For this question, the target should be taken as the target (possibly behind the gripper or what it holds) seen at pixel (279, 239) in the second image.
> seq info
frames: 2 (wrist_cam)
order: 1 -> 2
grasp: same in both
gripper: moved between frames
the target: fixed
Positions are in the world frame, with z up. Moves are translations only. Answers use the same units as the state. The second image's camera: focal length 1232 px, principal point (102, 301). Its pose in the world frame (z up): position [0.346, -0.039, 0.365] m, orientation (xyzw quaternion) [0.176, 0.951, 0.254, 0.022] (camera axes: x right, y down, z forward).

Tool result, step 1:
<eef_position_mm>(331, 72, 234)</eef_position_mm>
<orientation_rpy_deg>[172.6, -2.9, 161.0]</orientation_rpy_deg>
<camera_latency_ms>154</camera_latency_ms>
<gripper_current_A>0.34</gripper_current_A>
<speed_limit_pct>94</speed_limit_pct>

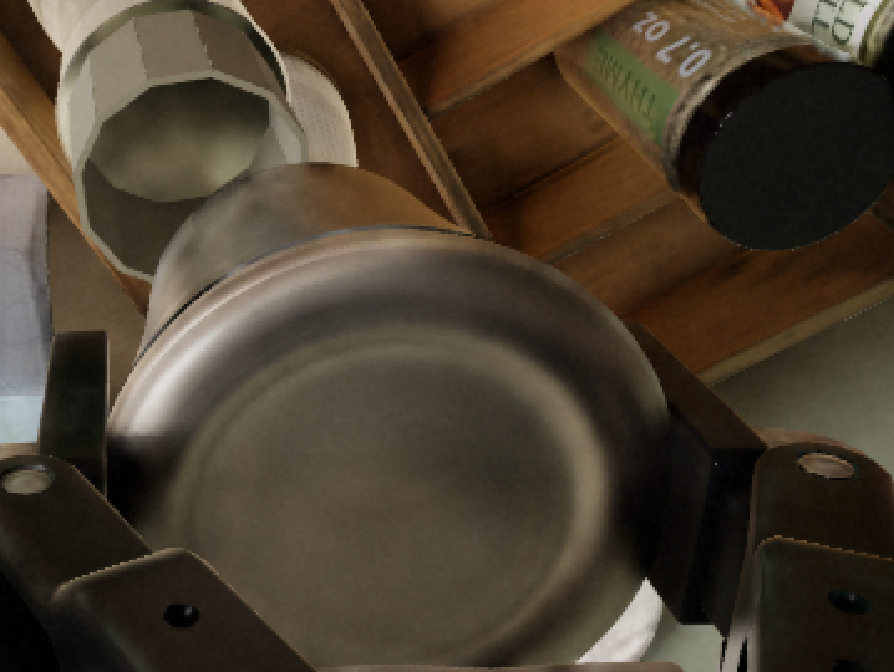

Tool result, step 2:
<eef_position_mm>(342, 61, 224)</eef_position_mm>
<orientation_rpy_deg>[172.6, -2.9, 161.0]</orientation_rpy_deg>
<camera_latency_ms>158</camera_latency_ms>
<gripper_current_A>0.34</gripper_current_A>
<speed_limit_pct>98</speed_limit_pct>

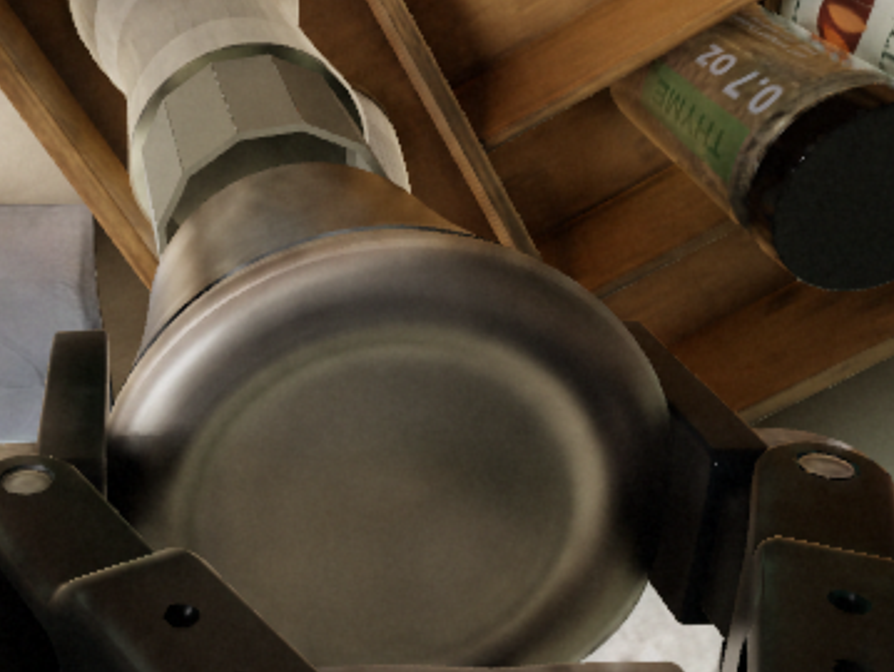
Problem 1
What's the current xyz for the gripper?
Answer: (342, 61, 224)

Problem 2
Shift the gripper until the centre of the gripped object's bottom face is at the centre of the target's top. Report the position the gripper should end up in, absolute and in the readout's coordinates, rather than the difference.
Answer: (342, 61, 199)
